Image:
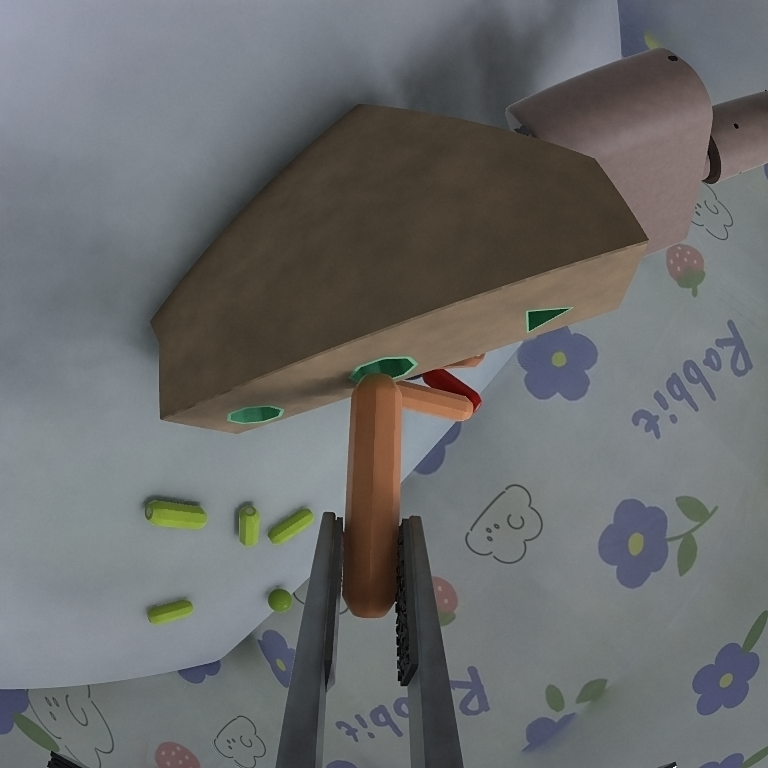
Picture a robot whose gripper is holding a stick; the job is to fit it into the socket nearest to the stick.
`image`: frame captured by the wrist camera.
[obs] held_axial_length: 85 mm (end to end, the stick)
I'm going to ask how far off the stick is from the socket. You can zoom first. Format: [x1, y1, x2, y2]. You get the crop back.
[290, 320, 500, 530]
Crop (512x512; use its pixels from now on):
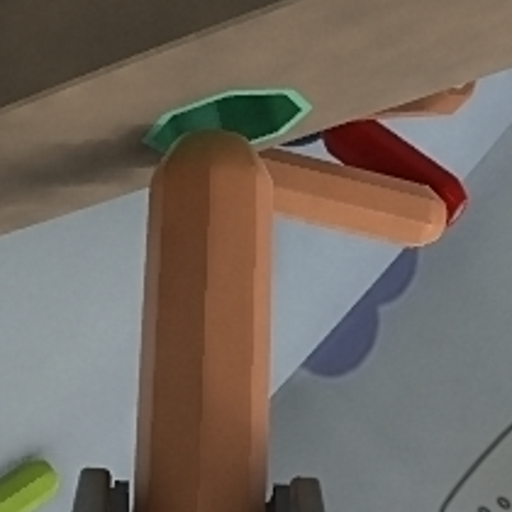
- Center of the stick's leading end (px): [213, 141]
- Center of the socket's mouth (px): [227, 124]
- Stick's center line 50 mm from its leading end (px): [200, 479]
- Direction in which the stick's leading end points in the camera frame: [0.03, -0.94, 0.35]
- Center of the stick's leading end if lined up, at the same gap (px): [229, 134]
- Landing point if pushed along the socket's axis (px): [210, 131]

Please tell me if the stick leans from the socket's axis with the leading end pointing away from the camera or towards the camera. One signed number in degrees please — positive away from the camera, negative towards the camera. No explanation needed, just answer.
3

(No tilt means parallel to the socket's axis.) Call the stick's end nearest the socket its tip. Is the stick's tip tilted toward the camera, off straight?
No.

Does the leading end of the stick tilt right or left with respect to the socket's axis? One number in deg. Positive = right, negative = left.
14

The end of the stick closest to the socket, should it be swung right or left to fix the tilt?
It should be swung left.
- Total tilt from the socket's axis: 14°
